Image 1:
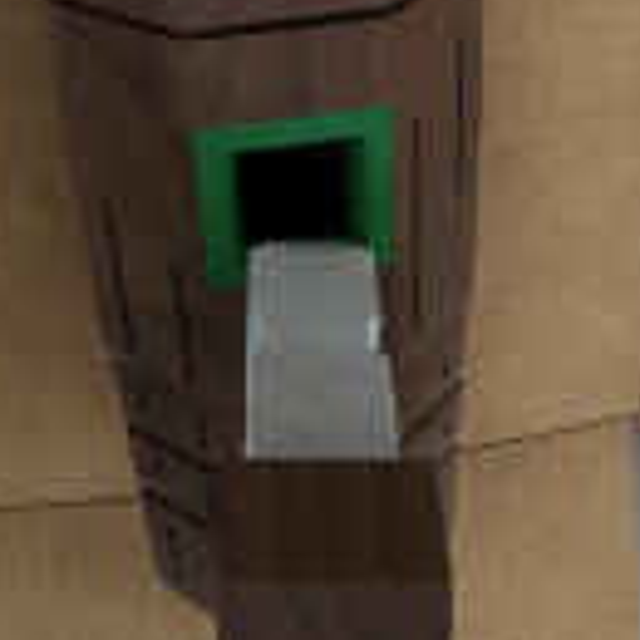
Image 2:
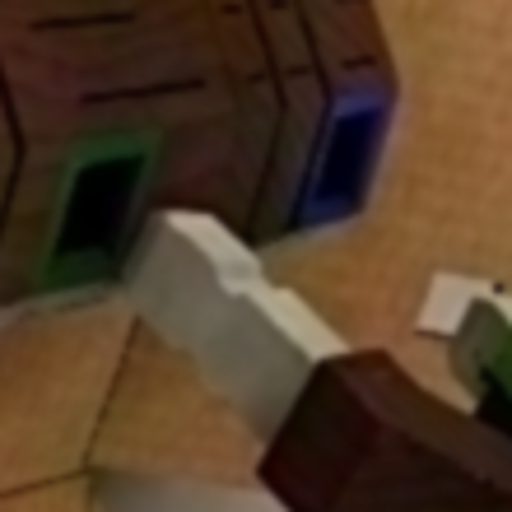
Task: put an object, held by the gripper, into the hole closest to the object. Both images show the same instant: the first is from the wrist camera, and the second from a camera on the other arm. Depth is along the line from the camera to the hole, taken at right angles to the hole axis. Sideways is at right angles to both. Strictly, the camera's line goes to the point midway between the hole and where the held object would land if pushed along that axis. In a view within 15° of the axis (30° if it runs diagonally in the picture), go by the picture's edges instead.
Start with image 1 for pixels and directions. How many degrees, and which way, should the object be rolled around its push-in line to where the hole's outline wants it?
6° counterclockwise.

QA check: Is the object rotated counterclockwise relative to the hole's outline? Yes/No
No

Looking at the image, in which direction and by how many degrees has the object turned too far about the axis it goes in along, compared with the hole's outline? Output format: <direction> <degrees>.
clockwise 6

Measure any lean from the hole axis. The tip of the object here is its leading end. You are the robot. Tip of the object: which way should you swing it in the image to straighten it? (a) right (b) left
b

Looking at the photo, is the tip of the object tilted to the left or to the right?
To the right.

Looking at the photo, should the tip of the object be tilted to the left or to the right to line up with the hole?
To the left.

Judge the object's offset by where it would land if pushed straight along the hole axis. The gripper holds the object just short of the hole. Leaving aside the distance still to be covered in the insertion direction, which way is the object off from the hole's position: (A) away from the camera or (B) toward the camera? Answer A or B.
A

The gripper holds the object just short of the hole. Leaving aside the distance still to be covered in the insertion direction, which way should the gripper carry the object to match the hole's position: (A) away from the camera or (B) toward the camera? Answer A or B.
B

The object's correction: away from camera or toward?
Toward the camera.

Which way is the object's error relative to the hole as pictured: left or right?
Left
